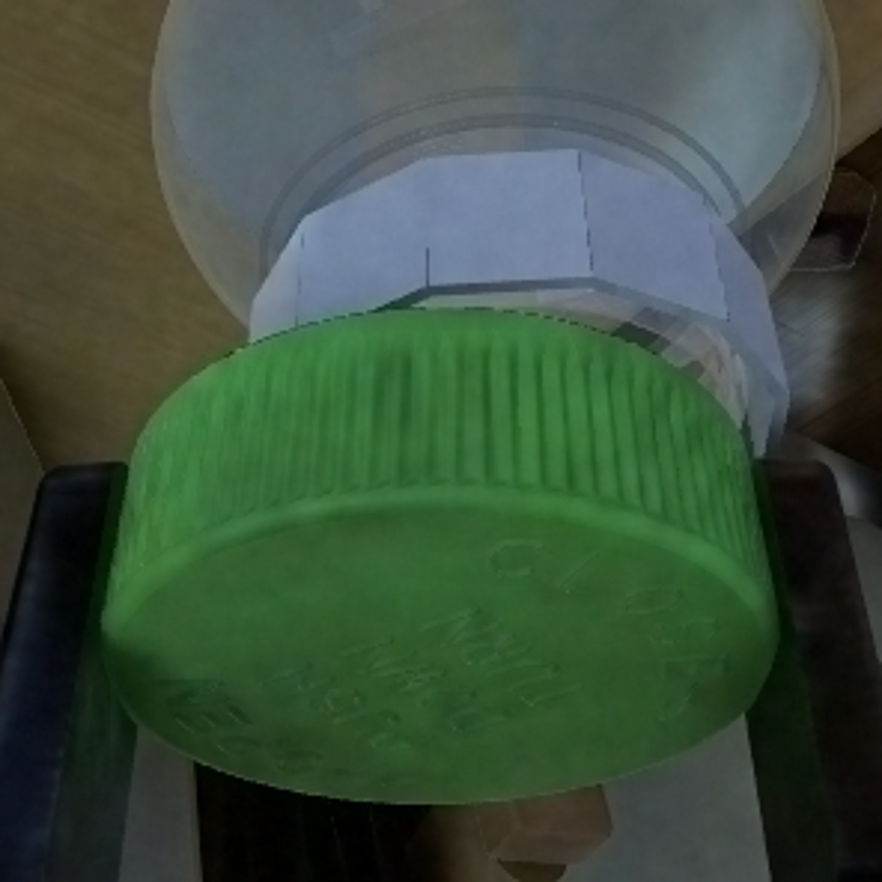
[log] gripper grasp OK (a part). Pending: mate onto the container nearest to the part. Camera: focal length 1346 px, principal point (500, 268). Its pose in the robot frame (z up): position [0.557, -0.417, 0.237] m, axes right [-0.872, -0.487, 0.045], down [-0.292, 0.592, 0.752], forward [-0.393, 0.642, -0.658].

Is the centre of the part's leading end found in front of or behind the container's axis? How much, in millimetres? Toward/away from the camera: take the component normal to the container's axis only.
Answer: 2.9 mm behind

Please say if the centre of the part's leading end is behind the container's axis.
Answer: yes

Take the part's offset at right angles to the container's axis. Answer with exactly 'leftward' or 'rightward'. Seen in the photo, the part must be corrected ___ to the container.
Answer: rightward

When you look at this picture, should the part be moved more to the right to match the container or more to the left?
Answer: right

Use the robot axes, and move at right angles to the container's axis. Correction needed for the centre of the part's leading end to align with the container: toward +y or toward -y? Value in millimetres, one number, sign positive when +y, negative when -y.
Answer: -6.2

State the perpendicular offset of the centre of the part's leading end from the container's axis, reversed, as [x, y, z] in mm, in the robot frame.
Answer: [-5.0, -6.2, 0.0]

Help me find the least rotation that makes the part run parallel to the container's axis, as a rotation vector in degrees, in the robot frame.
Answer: [0, -1, 0]

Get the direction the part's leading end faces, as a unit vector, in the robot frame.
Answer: [-0.02, 0.00, -1.00]

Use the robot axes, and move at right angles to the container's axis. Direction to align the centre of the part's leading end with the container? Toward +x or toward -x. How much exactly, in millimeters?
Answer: 5.0 mm -x

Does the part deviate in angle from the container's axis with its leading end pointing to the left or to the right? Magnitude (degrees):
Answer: 0.8° right

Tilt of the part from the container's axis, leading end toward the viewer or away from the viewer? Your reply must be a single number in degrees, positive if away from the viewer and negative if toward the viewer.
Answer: 0.7

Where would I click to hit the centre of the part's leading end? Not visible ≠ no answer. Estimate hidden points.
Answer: (442, 501)

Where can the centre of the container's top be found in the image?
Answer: (517, 453)

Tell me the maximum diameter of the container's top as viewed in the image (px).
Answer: 549

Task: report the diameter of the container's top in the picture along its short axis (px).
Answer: 302

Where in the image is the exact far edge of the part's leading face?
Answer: (453, 641)

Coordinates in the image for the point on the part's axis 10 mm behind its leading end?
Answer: (442, 595)

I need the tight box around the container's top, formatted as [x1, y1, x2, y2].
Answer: [241, 277, 789, 584]

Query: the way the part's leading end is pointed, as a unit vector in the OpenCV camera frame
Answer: [-0.03, -0.74, 0.67]

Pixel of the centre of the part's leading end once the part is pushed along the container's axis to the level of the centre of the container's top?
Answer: (441, 473)
